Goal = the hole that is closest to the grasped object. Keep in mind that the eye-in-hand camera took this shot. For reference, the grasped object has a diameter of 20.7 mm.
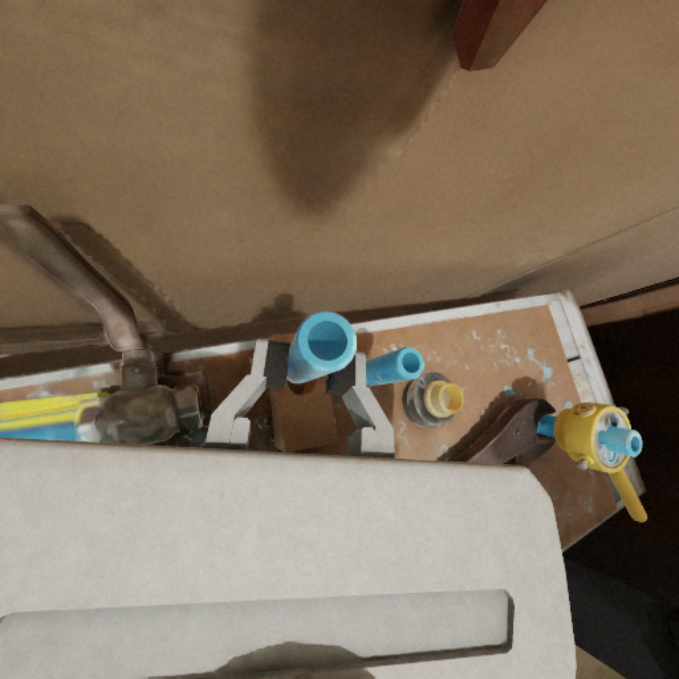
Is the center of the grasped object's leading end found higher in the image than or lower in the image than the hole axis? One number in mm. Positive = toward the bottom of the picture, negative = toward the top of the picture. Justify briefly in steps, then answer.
Leading end at (298, 367), hole at (302, 380)
Gap along the axis ≈ 23.5 mm
Pushed straight in, it lands at (290, 371)
Its miss has a component of 7.8 px toward the top of the picture
Scale that way ≈ 1.4 px/mm
Offset = 7.8 / 1.4 = 5.6 mm
Answer: -5.6

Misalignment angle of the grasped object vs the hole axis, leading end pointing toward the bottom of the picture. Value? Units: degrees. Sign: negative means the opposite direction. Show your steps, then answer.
Leading end at (298, 367)
50 mm back along its center line: (308, 358)
If it were straight, that would be at (322, 353)
The difference has a component of 4.9 px toward the bottom of the picture
At about 2.03 px/mm, that's 4.9 / 2.03 = 2.4 mm
Its back end leans asin(2.4 / 50) = 3° that way, so its leading end points toward the top of the picture
Answer: -3

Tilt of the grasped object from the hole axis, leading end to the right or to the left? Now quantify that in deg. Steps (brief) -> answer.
Leading end at (298, 367)
50 mm back along its center line: (308, 358)
If it were straight, that would be at (322, 353)
The difference has a component of 13.4 px to the left
At about 1.99 px/mm, that's 13.4 / 1.99 = 6.7 mm
Its back end leans asin(6.7 / 50) = 8° that way, so its leading end points to the right
Answer: 8° right

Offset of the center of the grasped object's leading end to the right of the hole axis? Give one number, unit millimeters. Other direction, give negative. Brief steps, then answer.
Leading end at (298, 367), hole at (302, 380)
Gap along the axis ≈ 23.5 mm
Pushed straight in, it lands at (290, 371)
Its miss has a component of 12.1 px to the left
Scale that way ≈ 1.37 px/mm
Offset = 12.1 / 1.37 = 8.8 mm
Answer: -8.8

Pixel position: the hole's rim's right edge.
(316, 380)

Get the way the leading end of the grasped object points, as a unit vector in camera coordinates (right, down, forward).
[-0.23, 0.18, 0.96]

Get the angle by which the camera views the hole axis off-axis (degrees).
15

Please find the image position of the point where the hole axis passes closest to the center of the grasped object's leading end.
(311, 376)
